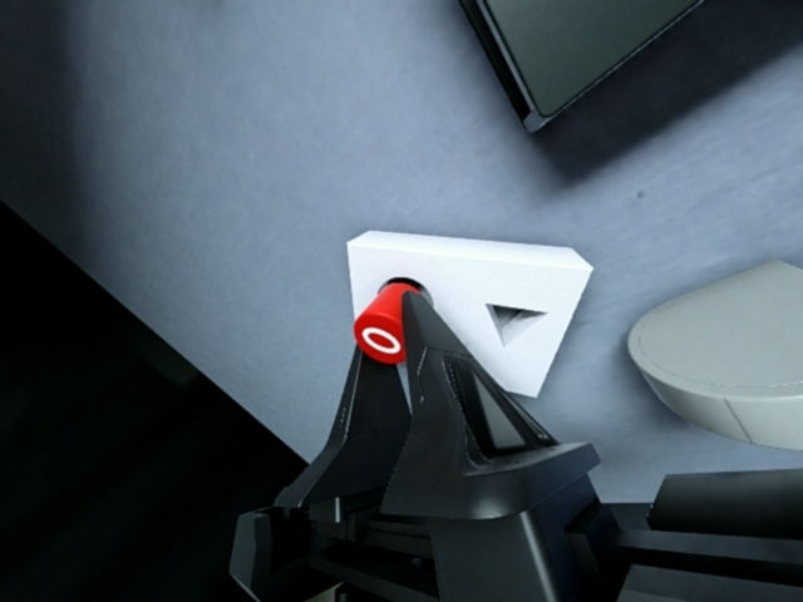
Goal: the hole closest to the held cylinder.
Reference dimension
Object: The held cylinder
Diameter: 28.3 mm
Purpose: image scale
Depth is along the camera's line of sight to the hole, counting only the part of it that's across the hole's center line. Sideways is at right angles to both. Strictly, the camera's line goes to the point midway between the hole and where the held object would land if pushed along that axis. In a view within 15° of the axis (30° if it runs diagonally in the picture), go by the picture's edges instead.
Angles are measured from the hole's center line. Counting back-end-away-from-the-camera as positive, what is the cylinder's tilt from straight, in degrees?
4 degrees

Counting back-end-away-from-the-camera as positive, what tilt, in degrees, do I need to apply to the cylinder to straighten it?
-4 degrees
